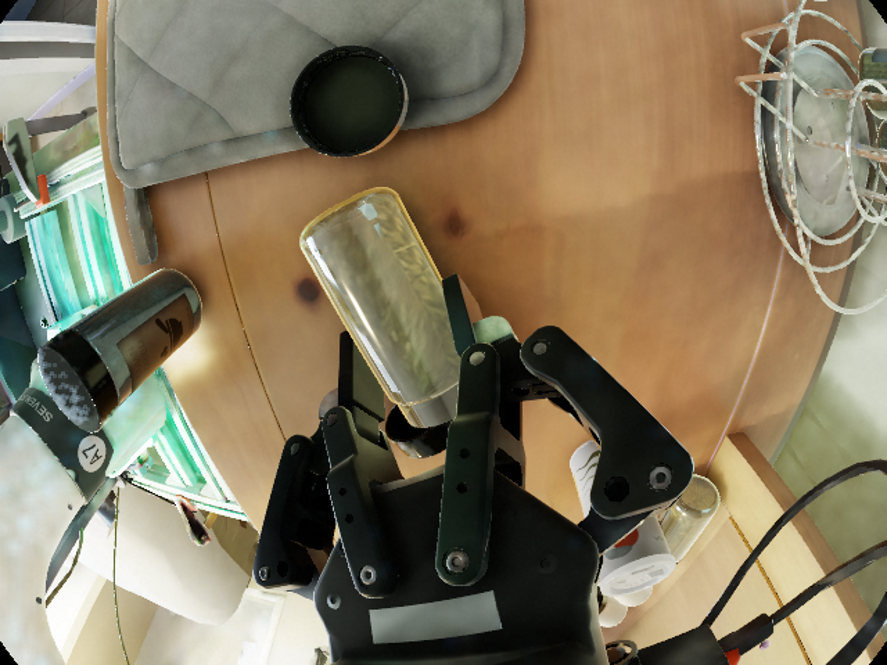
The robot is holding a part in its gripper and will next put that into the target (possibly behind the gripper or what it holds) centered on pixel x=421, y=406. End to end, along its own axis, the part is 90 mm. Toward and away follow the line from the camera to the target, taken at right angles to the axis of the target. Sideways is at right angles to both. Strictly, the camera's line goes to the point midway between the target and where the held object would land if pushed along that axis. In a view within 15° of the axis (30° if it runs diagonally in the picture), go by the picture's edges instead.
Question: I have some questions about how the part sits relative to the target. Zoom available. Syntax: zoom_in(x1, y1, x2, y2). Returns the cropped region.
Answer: zoom_in(230, 170, 590, 530)
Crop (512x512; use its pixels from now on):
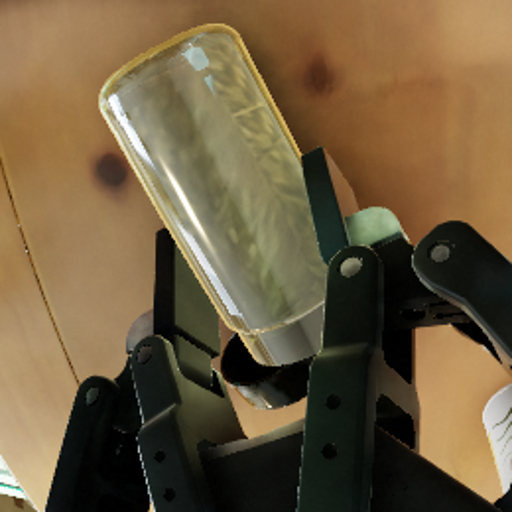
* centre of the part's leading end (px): (308, 323)
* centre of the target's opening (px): (271, 335)
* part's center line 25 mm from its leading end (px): (269, 254)
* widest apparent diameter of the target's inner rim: 123 px
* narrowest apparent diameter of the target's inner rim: 60 px
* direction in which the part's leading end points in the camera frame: [0.45, 0.85, 0.27]
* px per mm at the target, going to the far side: 1.5
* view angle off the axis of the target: 61 degrees
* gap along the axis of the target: 4.7 mm
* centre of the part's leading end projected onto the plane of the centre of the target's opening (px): (317, 333)
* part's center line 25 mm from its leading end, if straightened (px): (262, 263)
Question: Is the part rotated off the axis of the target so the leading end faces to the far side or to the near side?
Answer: near side
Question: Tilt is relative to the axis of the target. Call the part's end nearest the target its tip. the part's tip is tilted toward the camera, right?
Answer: yes
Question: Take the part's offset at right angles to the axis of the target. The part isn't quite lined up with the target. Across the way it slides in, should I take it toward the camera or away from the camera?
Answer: away
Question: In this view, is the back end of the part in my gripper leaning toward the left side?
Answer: No
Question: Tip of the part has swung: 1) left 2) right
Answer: 1
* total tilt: 9 degrees
